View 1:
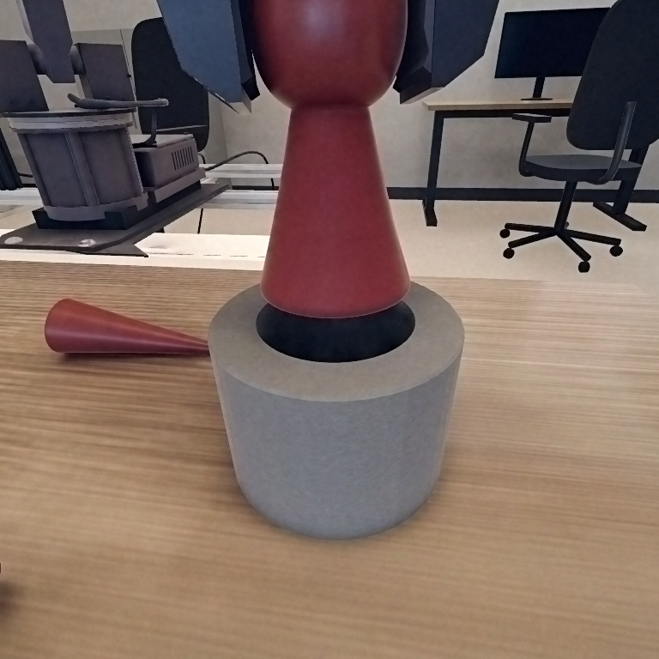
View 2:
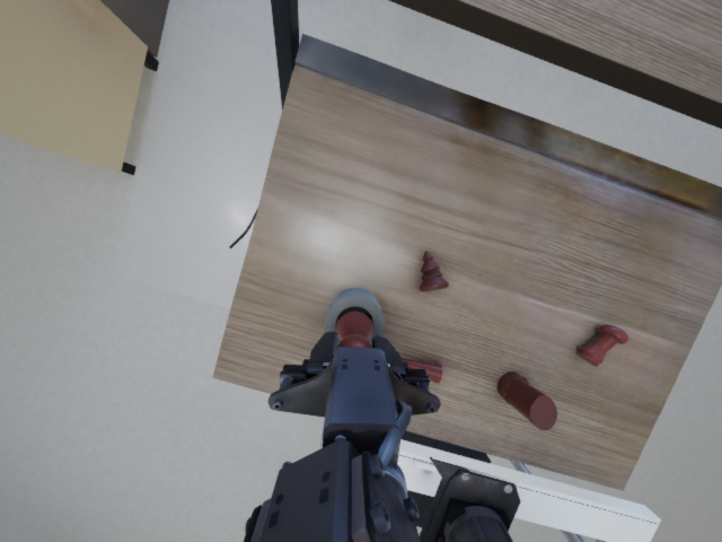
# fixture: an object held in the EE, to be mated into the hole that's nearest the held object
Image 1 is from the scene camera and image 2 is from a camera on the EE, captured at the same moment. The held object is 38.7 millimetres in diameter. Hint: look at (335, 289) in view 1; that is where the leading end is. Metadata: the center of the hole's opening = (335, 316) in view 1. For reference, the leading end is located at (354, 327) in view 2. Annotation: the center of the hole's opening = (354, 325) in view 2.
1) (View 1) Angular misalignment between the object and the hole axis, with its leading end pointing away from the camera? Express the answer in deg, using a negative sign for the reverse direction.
-4
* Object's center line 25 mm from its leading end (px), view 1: (332, 190)
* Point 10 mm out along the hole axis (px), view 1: (334, 283)
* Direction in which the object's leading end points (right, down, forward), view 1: [0.03, 0.89, 0.46]
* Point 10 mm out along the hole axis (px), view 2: (354, 328)
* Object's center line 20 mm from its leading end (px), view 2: (354, 336)
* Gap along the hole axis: 8.1 mm
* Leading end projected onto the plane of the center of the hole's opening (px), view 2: (354, 325)
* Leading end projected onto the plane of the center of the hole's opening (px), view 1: (335, 316)
